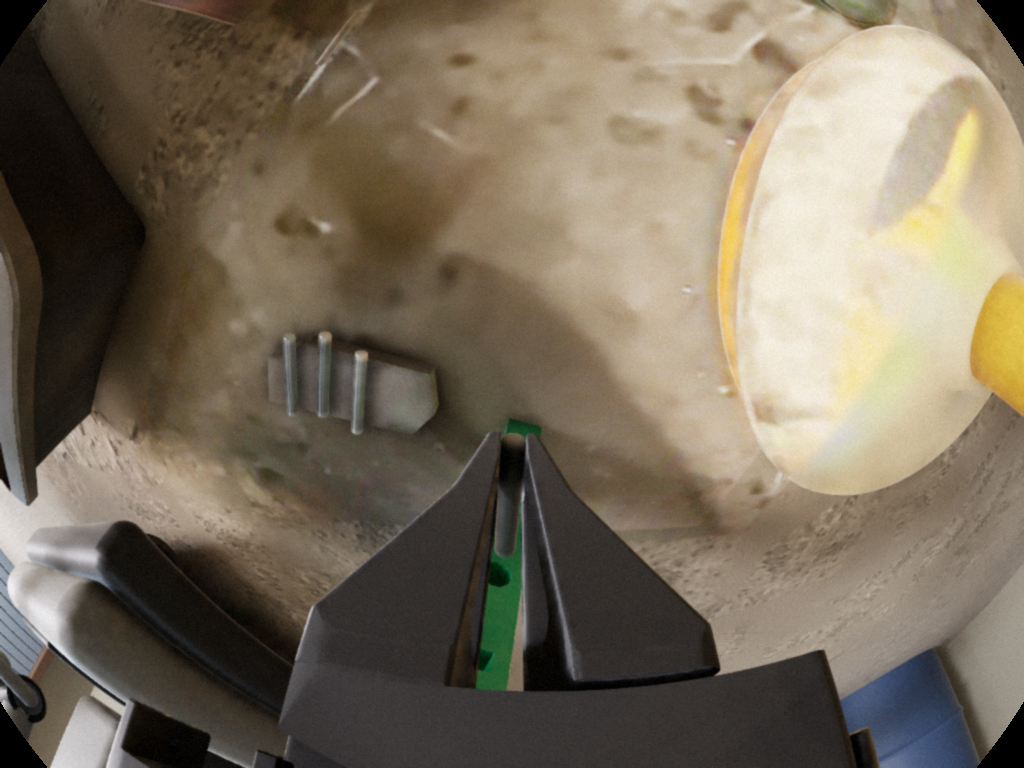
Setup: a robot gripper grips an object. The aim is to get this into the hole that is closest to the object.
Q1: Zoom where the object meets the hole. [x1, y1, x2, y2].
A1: [430, 480, 570, 620]
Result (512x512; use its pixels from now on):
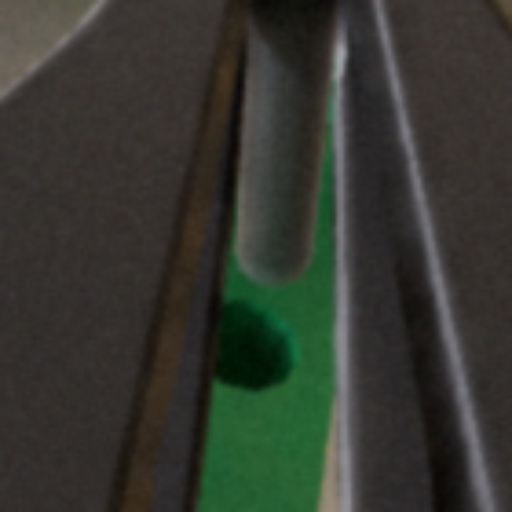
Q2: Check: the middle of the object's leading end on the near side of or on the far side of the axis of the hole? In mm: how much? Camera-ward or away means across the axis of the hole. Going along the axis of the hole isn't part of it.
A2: 0 mm
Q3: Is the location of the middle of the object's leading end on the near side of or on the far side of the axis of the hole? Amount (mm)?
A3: 0 mm
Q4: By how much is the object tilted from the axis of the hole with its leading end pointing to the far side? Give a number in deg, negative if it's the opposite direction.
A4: 6
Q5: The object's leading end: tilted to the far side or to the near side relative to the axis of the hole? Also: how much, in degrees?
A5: 6° to the far side
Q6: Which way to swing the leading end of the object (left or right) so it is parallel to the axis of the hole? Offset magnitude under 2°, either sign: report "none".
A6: Left
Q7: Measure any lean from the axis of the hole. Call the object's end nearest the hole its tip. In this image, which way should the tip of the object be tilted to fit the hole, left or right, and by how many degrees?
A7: Left, 9 degrees
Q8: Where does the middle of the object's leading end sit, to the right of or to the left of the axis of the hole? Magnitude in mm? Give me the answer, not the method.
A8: 1 mm left
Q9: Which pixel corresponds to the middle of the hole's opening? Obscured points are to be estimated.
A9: (246, 344)
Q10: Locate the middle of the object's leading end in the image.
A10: (273, 263)
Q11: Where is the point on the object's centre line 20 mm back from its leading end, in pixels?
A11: (283, 139)
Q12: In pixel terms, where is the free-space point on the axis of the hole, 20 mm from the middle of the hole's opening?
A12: (290, 234)
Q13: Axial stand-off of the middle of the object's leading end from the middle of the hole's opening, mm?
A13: 15 mm
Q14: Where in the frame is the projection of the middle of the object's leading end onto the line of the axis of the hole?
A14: (278, 263)
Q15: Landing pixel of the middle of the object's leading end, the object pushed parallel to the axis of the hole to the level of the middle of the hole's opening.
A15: (240, 345)
